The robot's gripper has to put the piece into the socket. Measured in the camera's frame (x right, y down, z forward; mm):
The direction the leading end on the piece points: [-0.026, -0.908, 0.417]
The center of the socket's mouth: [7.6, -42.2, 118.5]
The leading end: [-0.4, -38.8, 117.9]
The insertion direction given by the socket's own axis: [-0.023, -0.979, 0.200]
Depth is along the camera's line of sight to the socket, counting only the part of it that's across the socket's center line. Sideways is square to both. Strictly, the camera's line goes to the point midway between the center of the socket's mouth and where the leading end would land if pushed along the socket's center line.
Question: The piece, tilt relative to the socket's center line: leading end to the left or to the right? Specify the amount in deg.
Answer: left, 1°
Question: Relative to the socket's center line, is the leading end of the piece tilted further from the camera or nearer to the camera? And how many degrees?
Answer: further, 13°
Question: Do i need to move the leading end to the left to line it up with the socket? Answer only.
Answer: no
